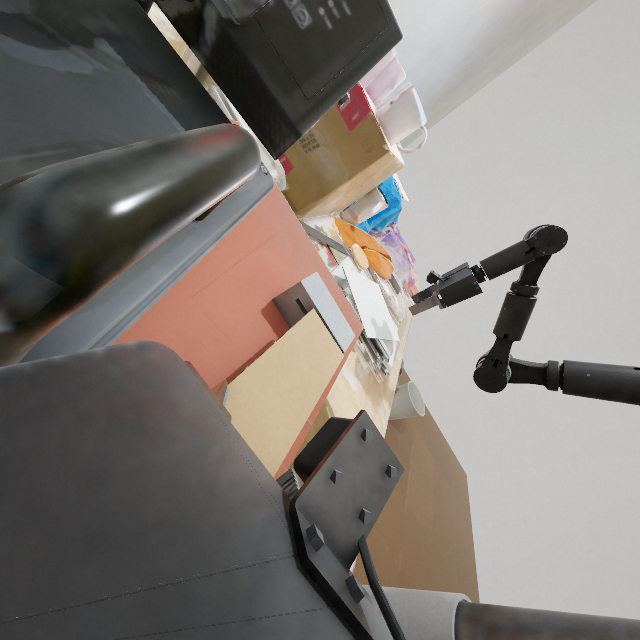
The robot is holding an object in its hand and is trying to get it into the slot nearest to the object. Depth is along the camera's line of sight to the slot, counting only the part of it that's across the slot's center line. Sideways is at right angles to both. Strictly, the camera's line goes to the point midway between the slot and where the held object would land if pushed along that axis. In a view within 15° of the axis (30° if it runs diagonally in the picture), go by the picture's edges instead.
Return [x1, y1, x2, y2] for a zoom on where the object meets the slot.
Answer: [200, 220, 450, 470]
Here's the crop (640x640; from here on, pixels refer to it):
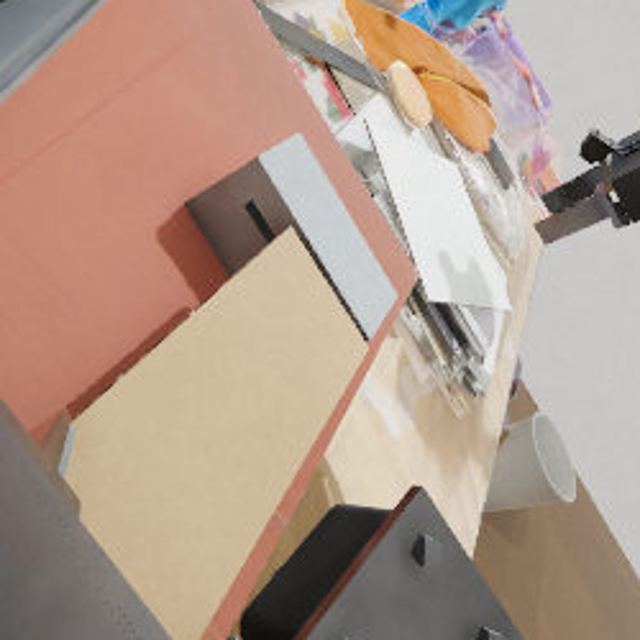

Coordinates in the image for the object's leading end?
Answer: (328, 289)

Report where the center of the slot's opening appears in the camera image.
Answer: (287, 265)

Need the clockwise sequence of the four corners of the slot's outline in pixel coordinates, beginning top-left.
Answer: (243, 204), (252, 199), (329, 324), (320, 328)

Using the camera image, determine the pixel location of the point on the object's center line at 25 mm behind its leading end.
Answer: (306, 315)

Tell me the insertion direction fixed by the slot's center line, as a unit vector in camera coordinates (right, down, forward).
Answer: [0.36, -0.37, 0.86]

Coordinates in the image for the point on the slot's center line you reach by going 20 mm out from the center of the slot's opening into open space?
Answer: (268, 283)

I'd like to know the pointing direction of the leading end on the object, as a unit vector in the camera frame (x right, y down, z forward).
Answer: [0.36, -0.37, 0.86]

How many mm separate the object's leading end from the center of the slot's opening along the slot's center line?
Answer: 7.3 mm

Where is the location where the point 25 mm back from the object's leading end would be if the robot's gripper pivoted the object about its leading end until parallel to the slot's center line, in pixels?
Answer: (306, 315)

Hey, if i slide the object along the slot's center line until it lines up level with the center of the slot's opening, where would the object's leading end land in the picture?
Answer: (334, 282)

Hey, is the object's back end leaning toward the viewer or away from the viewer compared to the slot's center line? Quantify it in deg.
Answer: 0°

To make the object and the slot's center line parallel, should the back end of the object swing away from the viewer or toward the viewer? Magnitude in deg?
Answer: 0°

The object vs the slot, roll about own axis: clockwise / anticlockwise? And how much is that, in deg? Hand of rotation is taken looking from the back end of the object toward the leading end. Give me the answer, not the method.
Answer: 1° anticlockwise

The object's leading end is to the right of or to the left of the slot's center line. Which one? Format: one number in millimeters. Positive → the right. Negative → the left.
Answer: 19.8
